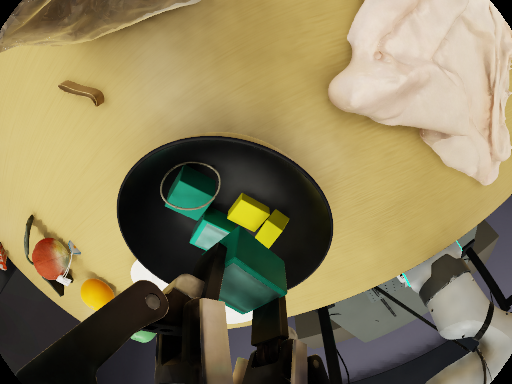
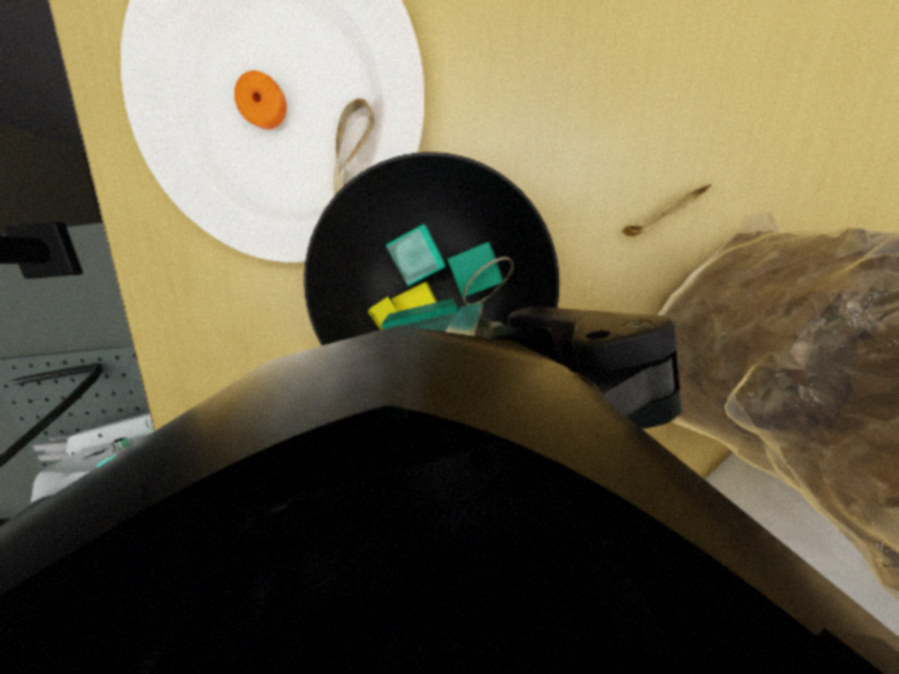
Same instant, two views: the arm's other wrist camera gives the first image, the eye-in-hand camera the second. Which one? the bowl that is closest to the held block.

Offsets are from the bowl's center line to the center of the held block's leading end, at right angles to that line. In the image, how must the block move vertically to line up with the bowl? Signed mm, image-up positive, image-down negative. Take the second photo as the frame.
+22.3 mm
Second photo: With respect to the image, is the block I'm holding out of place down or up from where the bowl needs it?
down
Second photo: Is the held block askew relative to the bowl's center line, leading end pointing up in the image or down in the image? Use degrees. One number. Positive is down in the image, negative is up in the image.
-2
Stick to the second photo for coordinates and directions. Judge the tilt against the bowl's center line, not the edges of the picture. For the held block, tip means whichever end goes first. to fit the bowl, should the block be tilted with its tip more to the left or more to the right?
right
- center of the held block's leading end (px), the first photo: (242, 258)
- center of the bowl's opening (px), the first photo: (219, 248)
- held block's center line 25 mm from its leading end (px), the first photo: (239, 289)
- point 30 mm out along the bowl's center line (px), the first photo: (214, 282)
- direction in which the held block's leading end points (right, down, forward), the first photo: [0.03, -0.45, 0.89]
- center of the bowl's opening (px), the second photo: (429, 294)
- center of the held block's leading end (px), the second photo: (427, 333)
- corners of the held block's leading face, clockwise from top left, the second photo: (388, 313), (453, 297), (465, 353), (404, 368)
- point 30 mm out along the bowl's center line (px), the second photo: (423, 300)
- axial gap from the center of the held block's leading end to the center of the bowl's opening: 18.6 mm
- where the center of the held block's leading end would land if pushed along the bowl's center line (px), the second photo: (430, 327)
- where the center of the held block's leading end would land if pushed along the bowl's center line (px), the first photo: (244, 238)
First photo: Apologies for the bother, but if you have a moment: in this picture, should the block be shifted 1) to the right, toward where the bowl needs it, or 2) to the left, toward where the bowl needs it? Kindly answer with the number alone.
2
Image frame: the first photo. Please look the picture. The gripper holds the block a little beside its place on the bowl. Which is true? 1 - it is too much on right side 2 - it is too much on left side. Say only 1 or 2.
1
